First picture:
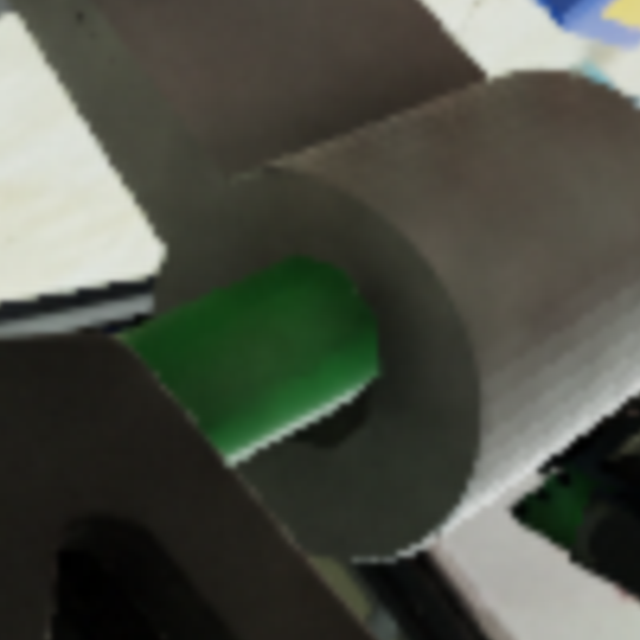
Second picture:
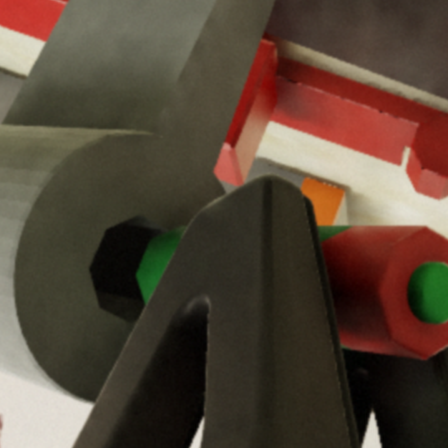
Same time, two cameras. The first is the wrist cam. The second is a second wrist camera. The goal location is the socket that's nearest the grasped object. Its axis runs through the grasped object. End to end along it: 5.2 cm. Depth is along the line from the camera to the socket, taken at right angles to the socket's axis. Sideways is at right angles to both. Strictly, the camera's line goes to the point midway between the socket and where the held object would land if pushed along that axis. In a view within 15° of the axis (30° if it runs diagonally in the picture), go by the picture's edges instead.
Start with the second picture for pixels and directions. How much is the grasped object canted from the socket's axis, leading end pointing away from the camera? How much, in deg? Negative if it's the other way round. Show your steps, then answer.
If it were straight, the grasped object would be seen about 37° from end-on
It's seen about 29° from end-on
Its back end leans 37 - 29 = 8° towards the camera, so its leading end points away from the camera
So: 8
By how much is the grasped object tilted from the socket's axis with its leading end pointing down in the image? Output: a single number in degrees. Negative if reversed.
3
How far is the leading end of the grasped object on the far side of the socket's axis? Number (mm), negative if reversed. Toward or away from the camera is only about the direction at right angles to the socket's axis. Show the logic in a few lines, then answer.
The second picture: leading end at (177, 274), socket at (135, 268)
The first picture: leading end at (327, 324), socket at (305, 374)
Let g be the gap along the axis, d the offset away from the second picture's camera, and s the offset downward in the second picture
s ≈ -0.2 mm
In the second picture it looks 5.6 mm out along the axis: 0.57 g + 0.82 d = 5.6
In the first picture it looks -3.5 mm out along the axis: 0.69 g - 0.66 d - 0.29 s = -3.5
Solving: g = 0.8 mm, d = 6.3 mm
So: 6.3
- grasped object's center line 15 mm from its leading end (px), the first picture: (191, 392)
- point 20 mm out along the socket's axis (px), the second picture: (232, 287)
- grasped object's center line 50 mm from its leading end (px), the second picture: (428, 292)
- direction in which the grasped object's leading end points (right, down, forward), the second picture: [-0.57, 0.09, 0.81]
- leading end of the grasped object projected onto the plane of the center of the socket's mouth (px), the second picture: (173, 274)
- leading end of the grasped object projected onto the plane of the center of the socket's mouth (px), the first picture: (334, 321)
